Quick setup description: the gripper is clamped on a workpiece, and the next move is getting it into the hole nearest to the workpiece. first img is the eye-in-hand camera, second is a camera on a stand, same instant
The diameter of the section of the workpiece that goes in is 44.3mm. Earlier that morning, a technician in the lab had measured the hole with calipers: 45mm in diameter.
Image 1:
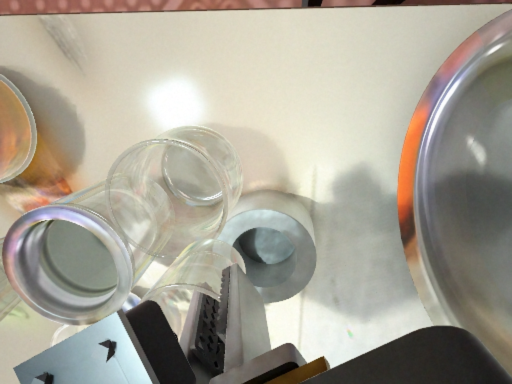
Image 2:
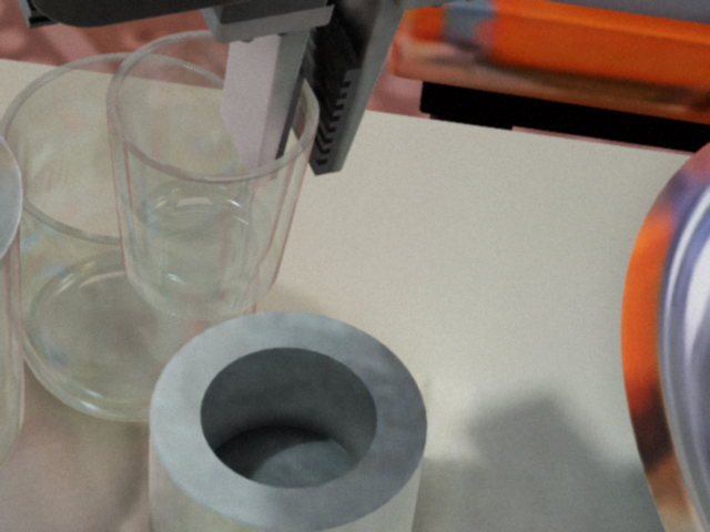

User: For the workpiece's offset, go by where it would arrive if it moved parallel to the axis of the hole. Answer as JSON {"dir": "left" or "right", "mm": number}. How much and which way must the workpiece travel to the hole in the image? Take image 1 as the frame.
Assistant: {"dir": "right", "mm": 28.3}
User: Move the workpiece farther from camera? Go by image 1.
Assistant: Yes
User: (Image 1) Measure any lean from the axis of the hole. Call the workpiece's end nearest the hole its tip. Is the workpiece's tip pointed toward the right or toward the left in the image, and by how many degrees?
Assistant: Toward the left, 2°
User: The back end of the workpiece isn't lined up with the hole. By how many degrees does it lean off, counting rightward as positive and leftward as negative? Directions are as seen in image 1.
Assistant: +2°
